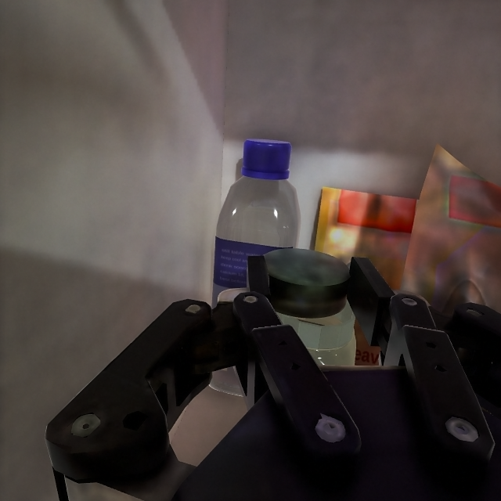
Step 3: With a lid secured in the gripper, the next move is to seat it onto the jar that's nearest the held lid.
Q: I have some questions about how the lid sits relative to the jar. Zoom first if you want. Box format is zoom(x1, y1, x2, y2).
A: zoom(210, 190, 430, 410)
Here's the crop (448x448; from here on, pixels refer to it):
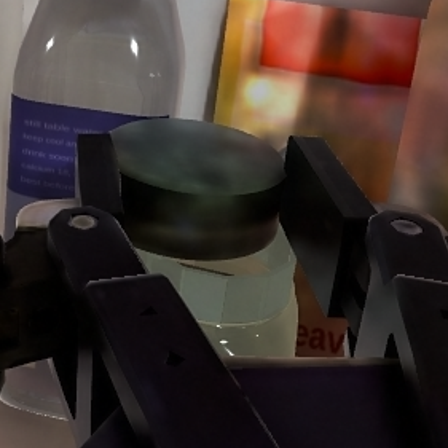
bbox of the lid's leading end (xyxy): [90, 173, 277, 261]
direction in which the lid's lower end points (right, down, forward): [-0.08, 0.94, 0.34]

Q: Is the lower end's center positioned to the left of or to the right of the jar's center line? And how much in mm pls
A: 8.6 mm left

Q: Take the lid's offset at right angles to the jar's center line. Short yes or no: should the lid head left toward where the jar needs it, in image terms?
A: No
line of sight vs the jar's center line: 62°
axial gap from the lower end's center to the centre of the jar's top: 6.1 mm

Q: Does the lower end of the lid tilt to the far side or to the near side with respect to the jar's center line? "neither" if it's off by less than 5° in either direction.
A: neither

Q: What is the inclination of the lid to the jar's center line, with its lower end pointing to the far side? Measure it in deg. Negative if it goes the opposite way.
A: -1
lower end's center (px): (183, 212)

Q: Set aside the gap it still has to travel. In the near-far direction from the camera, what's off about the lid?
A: It's too near the camera.
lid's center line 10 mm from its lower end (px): (188, 174)
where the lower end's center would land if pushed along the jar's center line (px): (180, 235)
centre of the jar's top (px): (216, 235)
